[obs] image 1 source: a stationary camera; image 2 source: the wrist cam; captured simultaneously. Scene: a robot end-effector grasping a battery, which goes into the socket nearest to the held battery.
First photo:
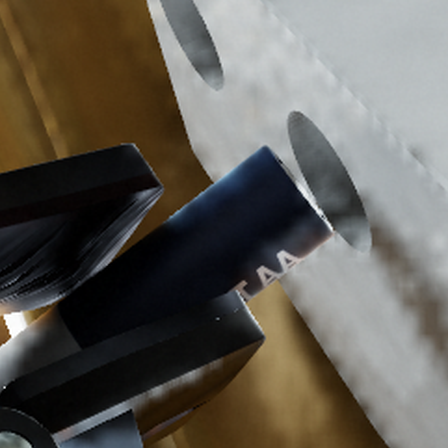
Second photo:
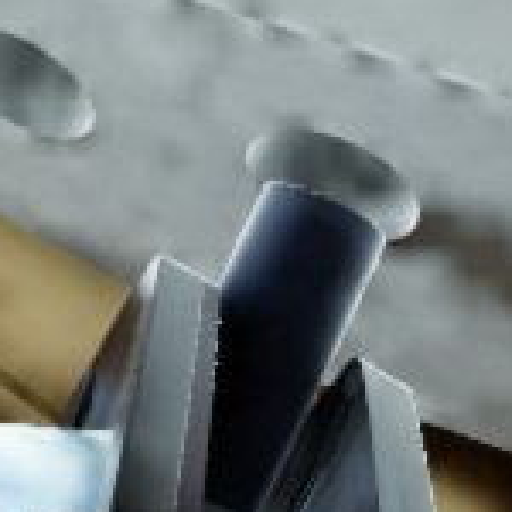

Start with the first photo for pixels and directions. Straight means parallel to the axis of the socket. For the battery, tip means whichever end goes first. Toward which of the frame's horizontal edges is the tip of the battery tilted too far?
Toward the top edge
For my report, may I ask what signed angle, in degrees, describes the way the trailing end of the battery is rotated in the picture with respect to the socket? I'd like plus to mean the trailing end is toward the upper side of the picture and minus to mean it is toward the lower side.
-9°
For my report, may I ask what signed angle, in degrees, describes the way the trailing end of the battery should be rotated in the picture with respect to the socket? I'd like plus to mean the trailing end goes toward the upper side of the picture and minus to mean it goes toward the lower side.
+9°
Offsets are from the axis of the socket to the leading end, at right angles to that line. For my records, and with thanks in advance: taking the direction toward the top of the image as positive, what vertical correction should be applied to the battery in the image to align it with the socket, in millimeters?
-0.9 mm
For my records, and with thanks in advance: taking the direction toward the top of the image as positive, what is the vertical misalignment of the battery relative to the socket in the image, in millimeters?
+0.9 mm
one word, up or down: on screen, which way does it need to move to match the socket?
down
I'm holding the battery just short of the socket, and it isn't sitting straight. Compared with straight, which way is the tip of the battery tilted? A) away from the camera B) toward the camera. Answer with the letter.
B
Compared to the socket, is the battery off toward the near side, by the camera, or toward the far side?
Toward the near side, 2.1 mm.
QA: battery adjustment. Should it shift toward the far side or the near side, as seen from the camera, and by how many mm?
Far side, 2.1 mm
